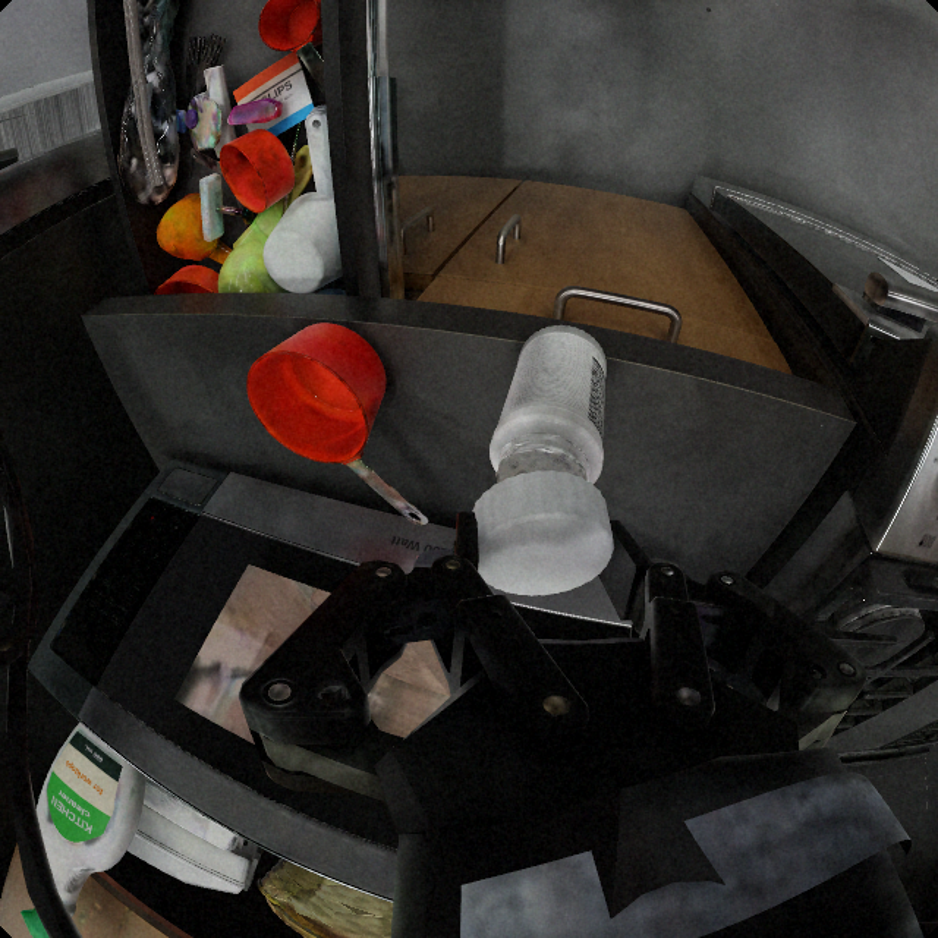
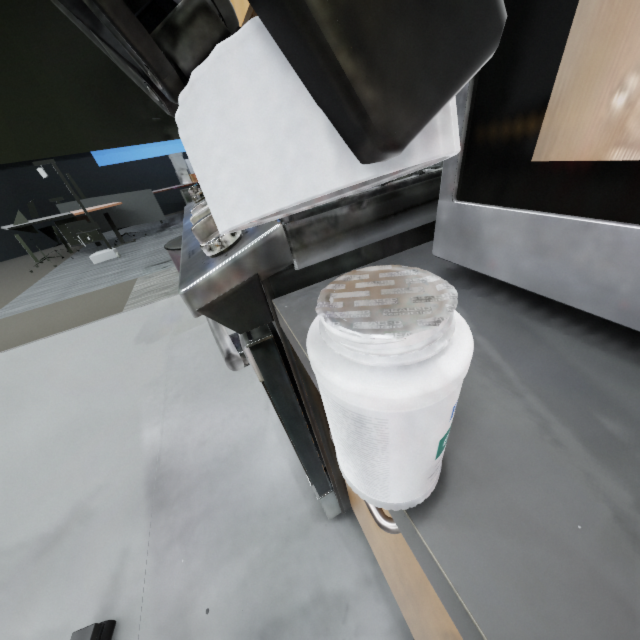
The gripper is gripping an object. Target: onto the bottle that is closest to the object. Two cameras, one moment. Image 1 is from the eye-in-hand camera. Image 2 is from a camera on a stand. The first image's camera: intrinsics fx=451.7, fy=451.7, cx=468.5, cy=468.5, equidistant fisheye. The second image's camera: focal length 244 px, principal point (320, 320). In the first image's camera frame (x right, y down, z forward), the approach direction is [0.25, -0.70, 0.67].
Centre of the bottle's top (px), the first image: (540, 483)
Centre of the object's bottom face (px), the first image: (539, 518)
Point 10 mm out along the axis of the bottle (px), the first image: (537, 500)
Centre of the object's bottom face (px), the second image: (330, 198)
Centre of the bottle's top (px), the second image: (381, 293)
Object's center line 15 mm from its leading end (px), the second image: (310, 120)
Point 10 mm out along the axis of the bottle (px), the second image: (380, 262)
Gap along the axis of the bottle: 28.7 mm
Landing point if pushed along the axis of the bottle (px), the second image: (344, 304)
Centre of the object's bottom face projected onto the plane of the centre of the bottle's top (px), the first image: (549, 465)
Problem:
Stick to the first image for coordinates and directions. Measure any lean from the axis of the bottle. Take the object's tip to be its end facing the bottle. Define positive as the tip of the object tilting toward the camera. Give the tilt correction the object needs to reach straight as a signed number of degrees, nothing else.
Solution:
2
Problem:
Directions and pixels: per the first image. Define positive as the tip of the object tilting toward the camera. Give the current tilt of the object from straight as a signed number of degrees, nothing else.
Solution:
-2
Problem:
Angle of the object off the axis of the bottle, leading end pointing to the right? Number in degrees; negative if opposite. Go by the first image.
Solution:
-14
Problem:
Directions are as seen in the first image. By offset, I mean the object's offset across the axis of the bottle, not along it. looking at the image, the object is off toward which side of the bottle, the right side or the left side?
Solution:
the right side
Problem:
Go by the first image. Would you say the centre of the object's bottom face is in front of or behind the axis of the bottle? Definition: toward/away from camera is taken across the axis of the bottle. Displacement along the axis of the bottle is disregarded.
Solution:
In front
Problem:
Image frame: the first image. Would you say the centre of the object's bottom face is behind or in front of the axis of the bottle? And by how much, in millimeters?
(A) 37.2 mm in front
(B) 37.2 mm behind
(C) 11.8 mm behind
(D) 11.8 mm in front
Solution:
D
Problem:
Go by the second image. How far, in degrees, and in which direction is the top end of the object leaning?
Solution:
9° to the left
